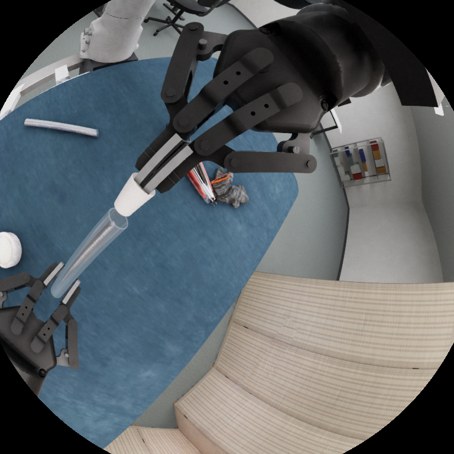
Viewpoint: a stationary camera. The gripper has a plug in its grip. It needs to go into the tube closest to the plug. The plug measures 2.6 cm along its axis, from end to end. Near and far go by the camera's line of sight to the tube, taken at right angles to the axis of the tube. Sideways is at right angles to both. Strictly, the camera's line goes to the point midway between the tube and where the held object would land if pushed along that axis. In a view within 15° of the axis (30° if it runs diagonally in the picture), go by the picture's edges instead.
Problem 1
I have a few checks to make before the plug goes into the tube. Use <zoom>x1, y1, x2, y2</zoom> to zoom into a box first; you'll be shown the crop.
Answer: <zoom>70, 180, 170, 280</zoom>
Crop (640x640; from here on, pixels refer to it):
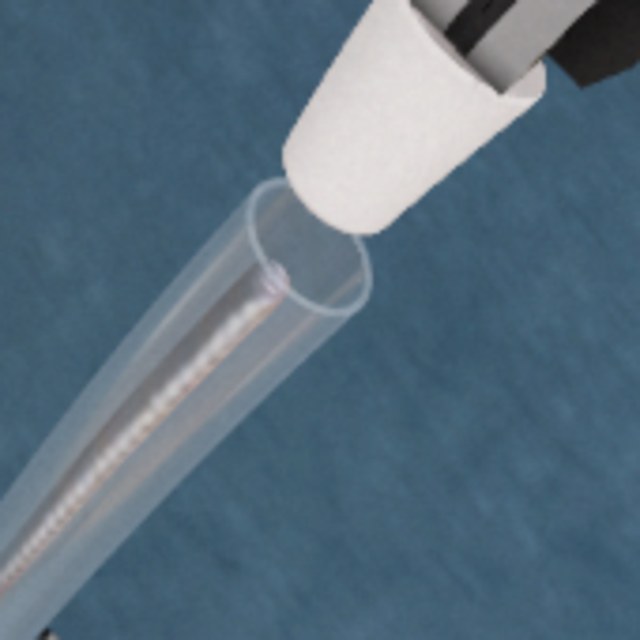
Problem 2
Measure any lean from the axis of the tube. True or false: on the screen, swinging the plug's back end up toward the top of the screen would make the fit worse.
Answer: True
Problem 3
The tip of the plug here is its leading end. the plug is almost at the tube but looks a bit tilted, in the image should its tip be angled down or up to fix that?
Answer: its tip should be angled up.
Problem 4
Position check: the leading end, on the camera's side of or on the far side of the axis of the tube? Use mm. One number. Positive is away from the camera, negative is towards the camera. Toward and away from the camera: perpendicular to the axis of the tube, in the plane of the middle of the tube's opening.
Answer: -12.1
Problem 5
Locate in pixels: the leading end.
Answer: x=334, y=185
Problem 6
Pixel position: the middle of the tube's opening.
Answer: x=312, y=243
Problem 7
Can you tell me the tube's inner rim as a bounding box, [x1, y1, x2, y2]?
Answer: [255, 184, 366, 305]
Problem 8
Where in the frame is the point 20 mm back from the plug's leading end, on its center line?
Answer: x=439, y=63
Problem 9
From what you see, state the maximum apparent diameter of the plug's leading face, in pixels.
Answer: 132 px
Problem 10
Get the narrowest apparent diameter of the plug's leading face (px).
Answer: 74 px
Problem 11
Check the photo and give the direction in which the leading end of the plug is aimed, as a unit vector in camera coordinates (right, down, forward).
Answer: [-0.78, 0.59, 0.20]
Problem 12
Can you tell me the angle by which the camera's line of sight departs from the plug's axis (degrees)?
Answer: 57 deg
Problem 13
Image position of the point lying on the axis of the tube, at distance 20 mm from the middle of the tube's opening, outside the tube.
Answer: x=407, y=151
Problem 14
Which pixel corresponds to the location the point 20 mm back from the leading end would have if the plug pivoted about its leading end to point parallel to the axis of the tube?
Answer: x=449, y=75
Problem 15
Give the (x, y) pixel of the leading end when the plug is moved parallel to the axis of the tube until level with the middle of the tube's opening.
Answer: x=254, y=267
